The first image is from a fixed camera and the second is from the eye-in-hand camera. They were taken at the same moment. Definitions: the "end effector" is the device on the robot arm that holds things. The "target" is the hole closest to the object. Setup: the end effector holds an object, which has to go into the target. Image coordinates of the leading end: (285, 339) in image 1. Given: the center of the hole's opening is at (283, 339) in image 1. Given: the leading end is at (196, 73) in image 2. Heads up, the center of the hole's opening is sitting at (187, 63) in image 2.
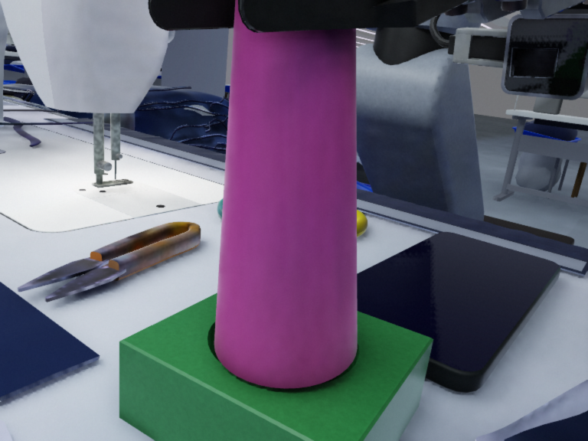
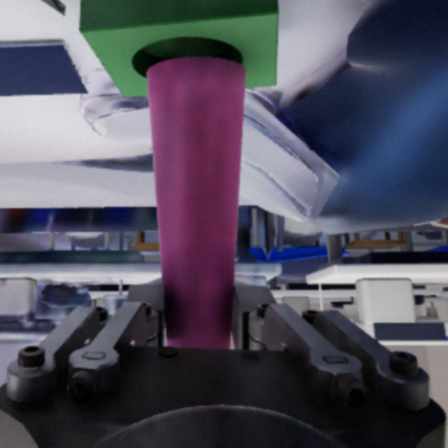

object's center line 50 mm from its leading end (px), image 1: (291, 165)
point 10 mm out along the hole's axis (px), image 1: (287, 308)
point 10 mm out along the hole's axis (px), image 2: (187, 86)
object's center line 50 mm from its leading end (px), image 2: (196, 198)
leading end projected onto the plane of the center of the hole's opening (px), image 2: (195, 67)
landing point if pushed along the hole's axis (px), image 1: (284, 348)

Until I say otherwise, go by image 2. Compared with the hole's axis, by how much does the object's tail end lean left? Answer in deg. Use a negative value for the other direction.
1

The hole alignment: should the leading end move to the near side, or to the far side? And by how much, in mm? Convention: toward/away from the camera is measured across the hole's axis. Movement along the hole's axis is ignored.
near side, 3.7 mm

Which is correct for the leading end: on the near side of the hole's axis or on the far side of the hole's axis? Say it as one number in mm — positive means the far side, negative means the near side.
3.7

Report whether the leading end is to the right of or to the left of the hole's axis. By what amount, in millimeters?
right, 3.5 mm

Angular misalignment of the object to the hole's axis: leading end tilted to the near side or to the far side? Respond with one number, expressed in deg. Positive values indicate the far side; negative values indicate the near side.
-6

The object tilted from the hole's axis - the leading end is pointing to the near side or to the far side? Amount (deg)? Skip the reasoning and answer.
near side, 6°
